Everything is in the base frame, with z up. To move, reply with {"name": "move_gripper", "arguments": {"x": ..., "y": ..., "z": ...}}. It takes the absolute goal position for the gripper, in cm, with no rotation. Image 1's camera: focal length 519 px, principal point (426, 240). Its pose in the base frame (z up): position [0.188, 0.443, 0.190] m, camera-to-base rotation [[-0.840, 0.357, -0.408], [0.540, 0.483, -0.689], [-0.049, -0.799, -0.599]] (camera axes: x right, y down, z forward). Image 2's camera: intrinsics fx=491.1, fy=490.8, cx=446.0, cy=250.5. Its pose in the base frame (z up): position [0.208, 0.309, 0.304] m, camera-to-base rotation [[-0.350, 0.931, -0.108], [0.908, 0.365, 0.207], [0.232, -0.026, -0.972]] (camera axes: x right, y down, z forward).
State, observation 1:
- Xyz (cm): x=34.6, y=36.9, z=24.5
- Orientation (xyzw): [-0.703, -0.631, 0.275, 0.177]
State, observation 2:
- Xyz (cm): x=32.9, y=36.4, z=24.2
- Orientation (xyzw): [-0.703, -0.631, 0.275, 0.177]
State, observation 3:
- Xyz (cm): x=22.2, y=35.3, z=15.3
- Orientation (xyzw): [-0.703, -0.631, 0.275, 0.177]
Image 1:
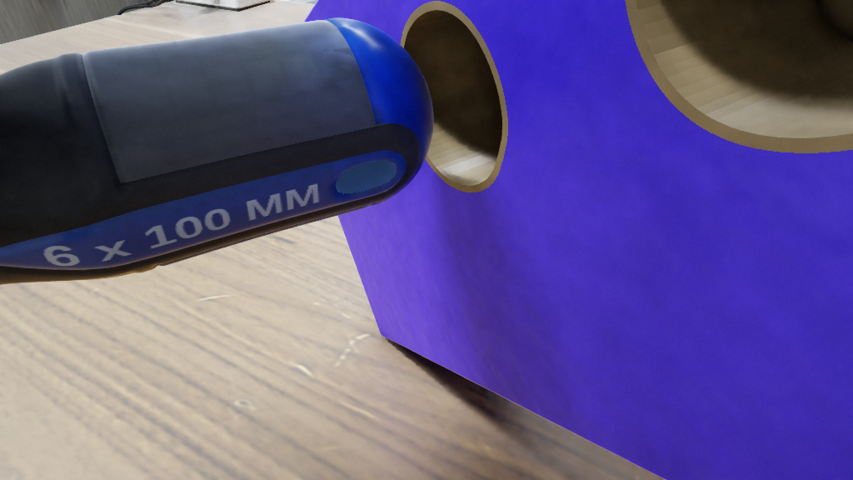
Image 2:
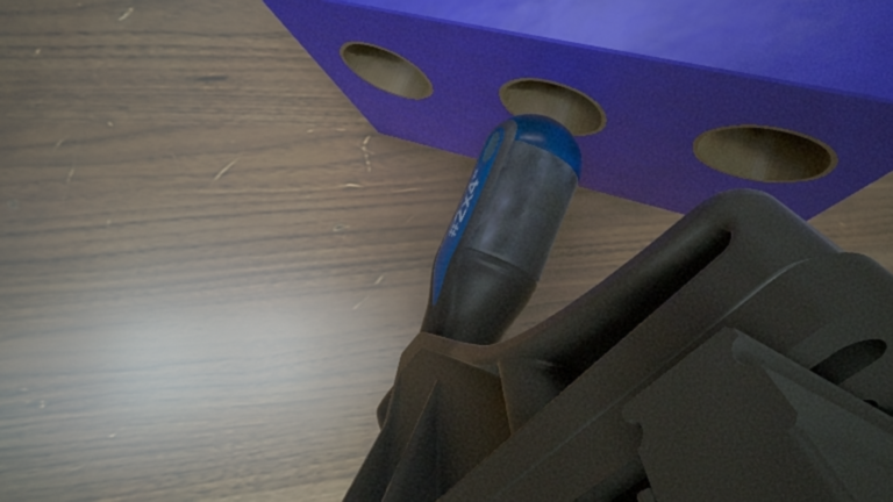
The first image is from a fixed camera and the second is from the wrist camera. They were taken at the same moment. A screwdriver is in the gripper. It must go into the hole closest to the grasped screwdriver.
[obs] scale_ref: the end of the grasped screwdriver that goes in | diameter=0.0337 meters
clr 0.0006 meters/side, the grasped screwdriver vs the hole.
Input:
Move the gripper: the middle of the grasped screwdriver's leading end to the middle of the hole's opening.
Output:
{"name": "move_gripper", "arguments": {"x": 21.5, "y": 35.3, "z": 15.1}}
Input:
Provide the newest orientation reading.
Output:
[-0.703, -0.631, 0.275, 0.177]
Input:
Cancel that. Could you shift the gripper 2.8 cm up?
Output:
{"name": "move_gripper", "arguments": {"x": 22.2, "y": 35.3, "z": 18.1}}
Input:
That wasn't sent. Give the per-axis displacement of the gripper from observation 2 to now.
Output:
x=-10.7, y=-1.1, z=-8.9
